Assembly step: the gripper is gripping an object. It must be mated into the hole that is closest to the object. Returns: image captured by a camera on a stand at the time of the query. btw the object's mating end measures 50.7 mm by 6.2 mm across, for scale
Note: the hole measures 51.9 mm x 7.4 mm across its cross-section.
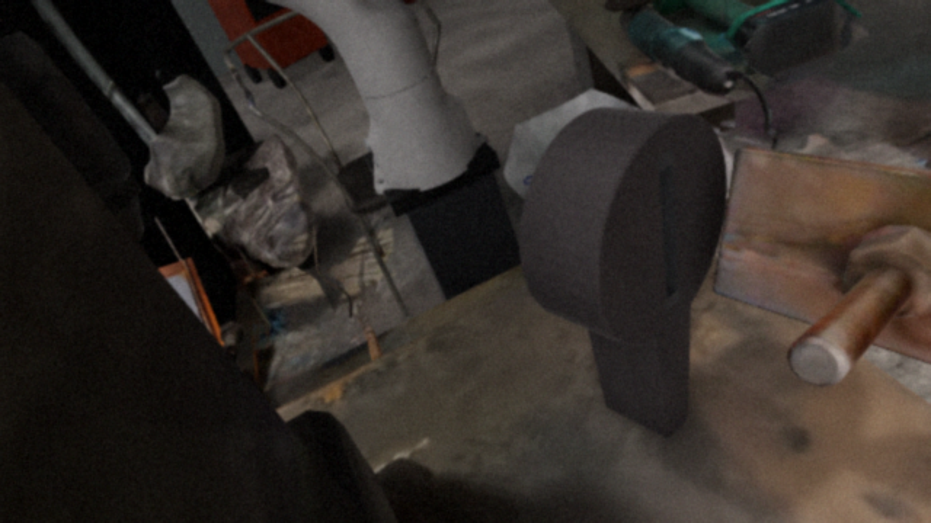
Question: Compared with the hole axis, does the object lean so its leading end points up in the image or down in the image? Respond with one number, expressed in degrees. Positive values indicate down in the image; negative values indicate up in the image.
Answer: -1

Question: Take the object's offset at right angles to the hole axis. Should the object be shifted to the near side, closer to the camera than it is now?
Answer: Yes

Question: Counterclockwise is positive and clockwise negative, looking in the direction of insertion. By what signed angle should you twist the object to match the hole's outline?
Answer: +13°
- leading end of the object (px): (726,222)
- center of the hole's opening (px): (669,235)
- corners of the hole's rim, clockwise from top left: (659,172), (672,162), (678,289), (667,299)
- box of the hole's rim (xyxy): [659, 162, 678, 299]
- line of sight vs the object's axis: 68 degrees
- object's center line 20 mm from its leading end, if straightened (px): (790,235)
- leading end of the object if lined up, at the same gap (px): (716,246)
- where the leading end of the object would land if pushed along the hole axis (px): (678,212)
